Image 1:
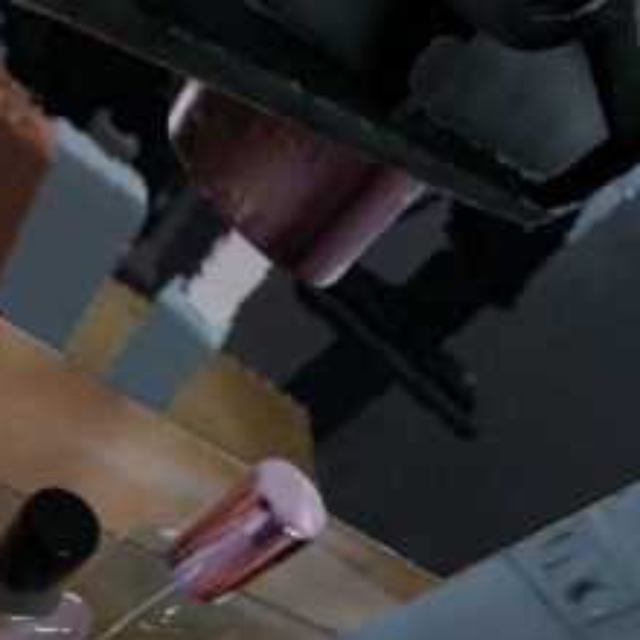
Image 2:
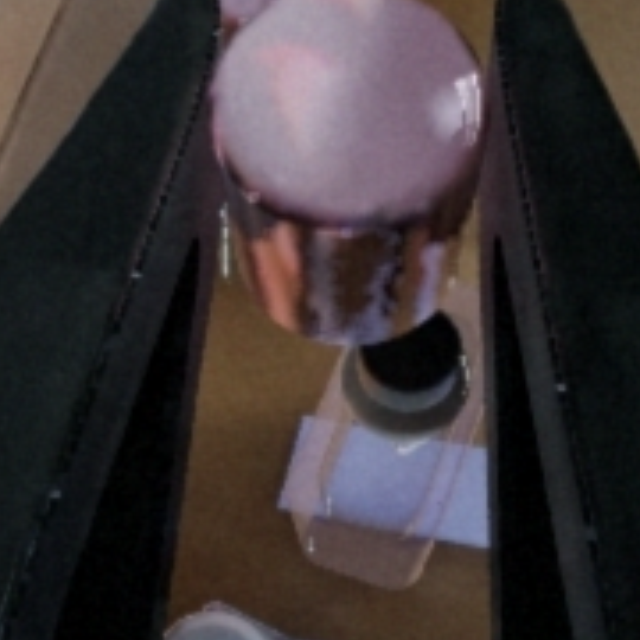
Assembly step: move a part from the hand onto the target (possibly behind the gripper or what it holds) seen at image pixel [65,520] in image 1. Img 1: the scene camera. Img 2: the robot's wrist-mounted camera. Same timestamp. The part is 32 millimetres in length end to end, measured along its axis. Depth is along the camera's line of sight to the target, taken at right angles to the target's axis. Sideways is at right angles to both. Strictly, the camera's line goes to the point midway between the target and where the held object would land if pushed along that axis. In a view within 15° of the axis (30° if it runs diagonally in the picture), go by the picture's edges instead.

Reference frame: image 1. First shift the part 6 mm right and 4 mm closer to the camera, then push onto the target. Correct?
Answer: Yes. It's already straight, so go ahead.
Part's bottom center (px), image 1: (257, 199)
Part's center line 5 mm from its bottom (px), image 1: (299, 144)
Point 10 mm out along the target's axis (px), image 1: (103, 477)
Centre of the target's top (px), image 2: (410, 344)
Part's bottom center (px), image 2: (349, 242)
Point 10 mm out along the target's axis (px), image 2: (414, 320)
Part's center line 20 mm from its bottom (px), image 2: (349, 153)
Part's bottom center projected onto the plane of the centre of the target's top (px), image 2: (349, 363)
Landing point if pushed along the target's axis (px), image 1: (46, 475)
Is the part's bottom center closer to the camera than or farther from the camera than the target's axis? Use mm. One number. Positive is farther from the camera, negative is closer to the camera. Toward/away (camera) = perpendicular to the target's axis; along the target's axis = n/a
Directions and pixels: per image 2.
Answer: -3
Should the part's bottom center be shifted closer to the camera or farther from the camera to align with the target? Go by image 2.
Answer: Farther
